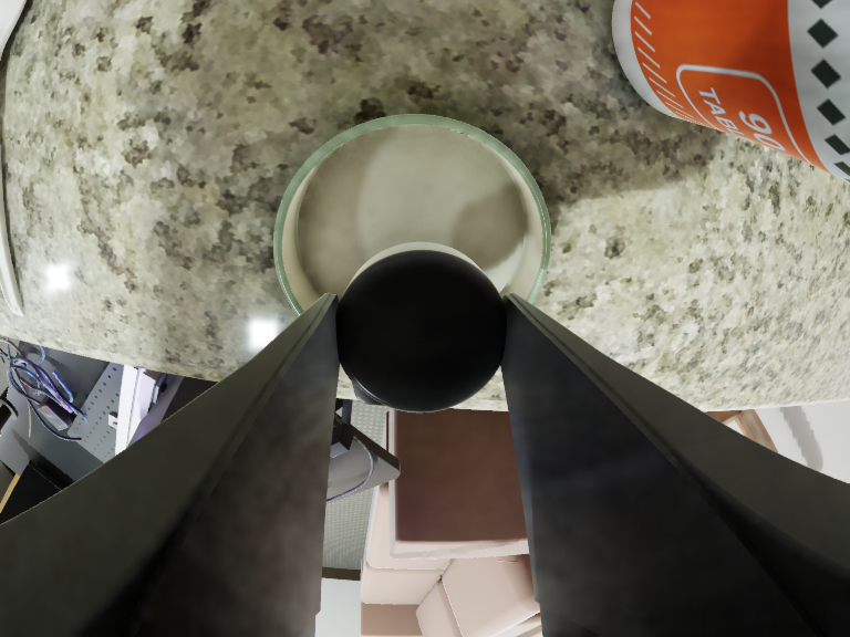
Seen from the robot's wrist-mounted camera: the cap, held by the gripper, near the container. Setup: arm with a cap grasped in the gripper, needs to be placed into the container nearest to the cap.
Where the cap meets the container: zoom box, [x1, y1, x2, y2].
[110, 0, 630, 520]
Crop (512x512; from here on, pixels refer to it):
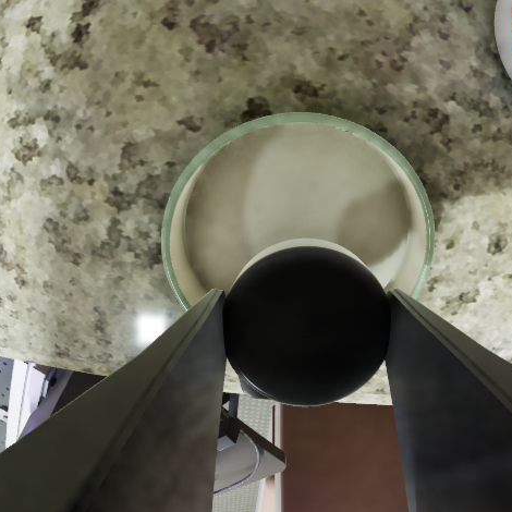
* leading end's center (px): (305, 314)
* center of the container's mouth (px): (299, 257)
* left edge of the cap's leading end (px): (229, 321)
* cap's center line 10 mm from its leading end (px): (306, 329)
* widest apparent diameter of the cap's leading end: 152 px
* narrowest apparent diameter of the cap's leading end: 142 px
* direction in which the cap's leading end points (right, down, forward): [-0.04, -0.35, 0.93]
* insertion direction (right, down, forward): [-0.06, -0.56, 0.82]
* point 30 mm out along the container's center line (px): (306, 325)
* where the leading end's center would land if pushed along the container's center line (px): (304, 299)
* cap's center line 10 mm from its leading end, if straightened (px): (307, 337)
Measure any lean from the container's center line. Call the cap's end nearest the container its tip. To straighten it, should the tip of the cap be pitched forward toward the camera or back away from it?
The tip should be pitched forward toward the camera.
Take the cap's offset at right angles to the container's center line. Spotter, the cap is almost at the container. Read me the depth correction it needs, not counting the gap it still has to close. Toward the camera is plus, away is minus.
+12.9 mm
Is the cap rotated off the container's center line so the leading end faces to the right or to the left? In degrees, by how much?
0°
